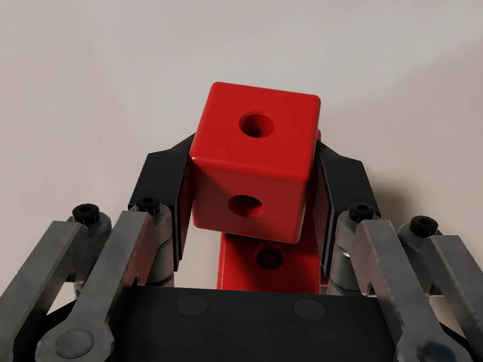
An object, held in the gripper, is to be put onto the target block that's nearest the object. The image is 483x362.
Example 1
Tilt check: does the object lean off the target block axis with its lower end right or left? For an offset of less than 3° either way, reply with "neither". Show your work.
Lower end at x=253, y=196
30 mm back along its center line: x=257, y=135
If it were straight, that would be at x=254, y=156
The difference has a component of 1.0 px right
At about 3.38 px/mm, that's 1.0 / 3.38 = 0.3 mm
Its rear end leans asin(0.3 / 30) = 1° that way, so its lower end points left
So: neither

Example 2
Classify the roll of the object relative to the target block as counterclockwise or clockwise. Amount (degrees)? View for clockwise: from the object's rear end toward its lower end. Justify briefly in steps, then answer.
Across its lower end, its midline runs from x=204, y=188 to x=303, y=204
Matched to the target block, that would run from x=203, y=193 to x=303, y=199
So it's rolled about 7° clockwise
So: 7° clockwise

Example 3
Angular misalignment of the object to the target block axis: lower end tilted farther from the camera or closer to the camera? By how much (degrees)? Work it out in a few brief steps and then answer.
Lower end at x=253, y=196
30 mm back along its center line: x=257, y=135
If it were straight, that would be at x=254, y=156
The difference has a component of 22.2 px farther from the camera
At about 2.97 px/mm, that's 22.2 / 2.97 = 7.5 mm
Its rear end leans asin(7.5 / 30) = 14° that way, so its lower end points closer to the camera
So: 14° closer

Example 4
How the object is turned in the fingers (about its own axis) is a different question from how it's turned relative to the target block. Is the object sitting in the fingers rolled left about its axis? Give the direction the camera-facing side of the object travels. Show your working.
Across its lower end, its midline runs from x=204, y=188 to x=303, y=204
Square in the fingers, that would run from x=202, y=194 to x=303, y=198
So it's rolled about 8° left
So: Yes

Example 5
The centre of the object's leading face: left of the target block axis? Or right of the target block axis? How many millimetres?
7.1 mm left

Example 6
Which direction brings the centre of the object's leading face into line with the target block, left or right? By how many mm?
7.1 mm right

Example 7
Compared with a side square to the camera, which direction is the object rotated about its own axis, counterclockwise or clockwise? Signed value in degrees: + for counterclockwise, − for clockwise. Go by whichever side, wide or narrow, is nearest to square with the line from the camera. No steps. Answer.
-7
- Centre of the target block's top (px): x=273, y=207
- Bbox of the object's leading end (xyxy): [192, 152, 308, 247]
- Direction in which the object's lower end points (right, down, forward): [-0.02, 0.63, 0.78]
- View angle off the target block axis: 22°
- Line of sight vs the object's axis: 37°
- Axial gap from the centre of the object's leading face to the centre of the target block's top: 7.8 mm
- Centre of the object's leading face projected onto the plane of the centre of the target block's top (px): x=253, y=205
